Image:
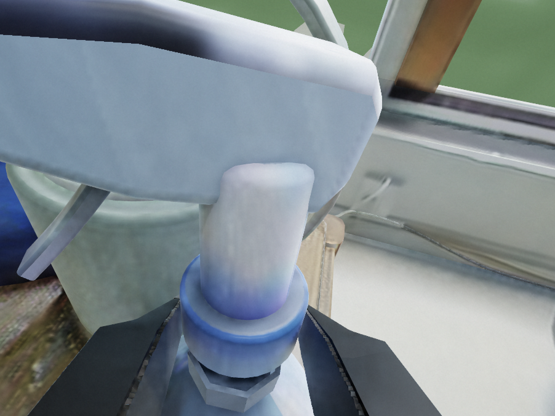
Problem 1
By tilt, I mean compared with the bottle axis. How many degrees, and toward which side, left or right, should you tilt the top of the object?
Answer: 2.0 degrees, right
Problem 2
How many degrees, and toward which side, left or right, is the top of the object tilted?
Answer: 2.0 degrees, left
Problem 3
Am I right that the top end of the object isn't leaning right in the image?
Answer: Yes
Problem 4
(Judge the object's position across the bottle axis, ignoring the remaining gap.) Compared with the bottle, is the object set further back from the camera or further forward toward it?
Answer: Further back
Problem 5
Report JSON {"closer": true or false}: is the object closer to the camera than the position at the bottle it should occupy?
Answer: {"closer": false}
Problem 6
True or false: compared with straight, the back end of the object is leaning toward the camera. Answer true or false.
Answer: false
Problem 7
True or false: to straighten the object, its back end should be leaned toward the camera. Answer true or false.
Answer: true
